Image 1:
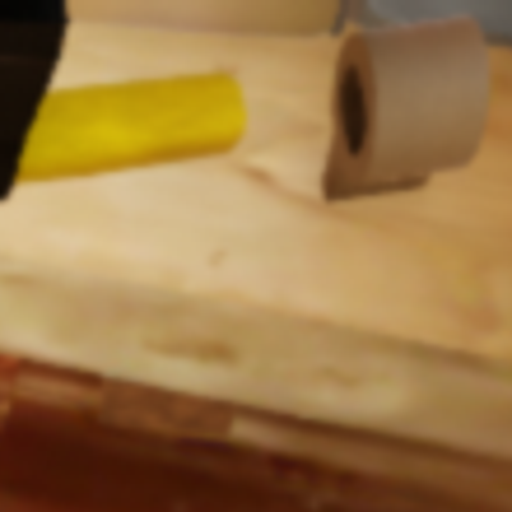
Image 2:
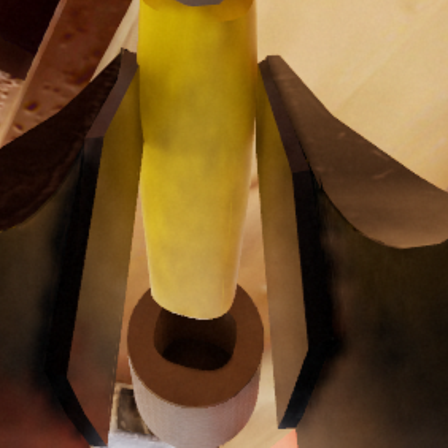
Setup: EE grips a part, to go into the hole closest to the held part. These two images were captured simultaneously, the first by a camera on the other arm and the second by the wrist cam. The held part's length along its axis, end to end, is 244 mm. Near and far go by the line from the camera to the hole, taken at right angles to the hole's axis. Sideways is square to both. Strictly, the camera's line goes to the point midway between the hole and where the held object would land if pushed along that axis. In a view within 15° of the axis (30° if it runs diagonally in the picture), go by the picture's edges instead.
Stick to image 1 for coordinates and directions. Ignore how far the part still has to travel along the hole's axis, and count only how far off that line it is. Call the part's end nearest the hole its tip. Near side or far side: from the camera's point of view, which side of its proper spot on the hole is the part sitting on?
Near side

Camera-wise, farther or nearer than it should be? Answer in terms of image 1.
Nearer

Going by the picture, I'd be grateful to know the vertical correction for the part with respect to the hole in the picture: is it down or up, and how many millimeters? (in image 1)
Down, 5 mm

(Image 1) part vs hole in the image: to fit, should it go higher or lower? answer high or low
low

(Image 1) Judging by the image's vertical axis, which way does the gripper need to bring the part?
Down
